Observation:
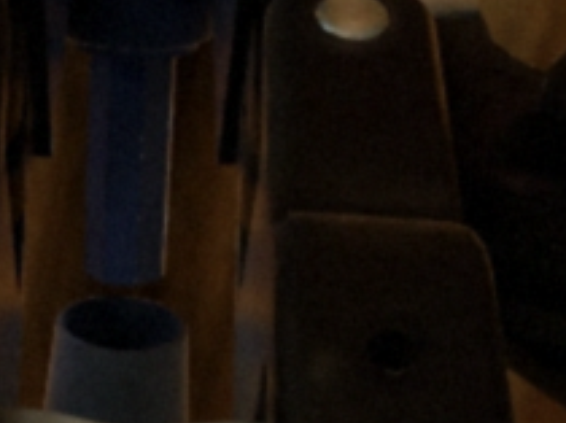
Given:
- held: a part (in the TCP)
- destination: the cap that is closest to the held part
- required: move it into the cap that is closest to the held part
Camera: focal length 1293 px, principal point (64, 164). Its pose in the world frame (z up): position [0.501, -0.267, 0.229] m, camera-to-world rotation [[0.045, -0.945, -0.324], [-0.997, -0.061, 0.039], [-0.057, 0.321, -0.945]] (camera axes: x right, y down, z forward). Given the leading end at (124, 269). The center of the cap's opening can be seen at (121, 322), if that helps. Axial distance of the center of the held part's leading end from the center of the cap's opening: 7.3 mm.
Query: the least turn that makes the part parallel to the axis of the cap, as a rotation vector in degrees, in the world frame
[0, 0, -2]
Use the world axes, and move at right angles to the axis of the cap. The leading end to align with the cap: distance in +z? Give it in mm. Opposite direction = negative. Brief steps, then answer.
Move right ≈ 0.1 mm, along [-0.01, -1.00, 0.02]
Move away from the camera ≈ 1.8 mm, along [0.00, -0.02, -1.00]
z: 0.1 × 0.02 + 1.8 × -1.0 = -1.8 mm
Final answer: -1.8
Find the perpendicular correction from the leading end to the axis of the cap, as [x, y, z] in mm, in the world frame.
[0.0, -0.1, -1.8]
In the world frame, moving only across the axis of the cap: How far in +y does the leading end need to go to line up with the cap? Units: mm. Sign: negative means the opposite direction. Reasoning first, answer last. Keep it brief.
Move right ≈ 0.1 mm, along [-0.01, -1.00, 0.02]
Move away from the camera ≈ 1.8 mm, along [0.00, -0.02, -1.00]
y: 0.1 × -1.0 + 1.8 × -0.02 = -0.1 mm
Final answer: -0.1
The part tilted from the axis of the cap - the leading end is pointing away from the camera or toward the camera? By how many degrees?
0 deg
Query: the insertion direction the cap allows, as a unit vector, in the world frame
[-1.00, 0.01, -0.01]
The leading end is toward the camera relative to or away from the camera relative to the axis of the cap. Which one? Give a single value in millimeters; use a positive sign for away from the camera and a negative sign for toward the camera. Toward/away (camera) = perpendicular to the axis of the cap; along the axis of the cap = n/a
-1.8
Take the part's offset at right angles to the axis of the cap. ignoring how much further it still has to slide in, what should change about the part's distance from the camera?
make it farther
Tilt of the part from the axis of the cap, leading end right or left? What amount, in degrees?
2 deg right
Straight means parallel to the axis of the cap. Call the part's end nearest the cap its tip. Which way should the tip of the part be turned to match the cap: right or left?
Left
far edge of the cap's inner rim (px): (123, 297)
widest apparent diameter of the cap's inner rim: 118 px
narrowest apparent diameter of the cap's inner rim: 52 px
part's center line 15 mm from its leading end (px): (130, 138)
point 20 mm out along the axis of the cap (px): (134, 153)
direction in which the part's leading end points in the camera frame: [-0.02, 0.94, 0.33]
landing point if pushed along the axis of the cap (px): (120, 329)
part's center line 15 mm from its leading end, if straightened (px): (134, 138)
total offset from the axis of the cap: 1.8 mm
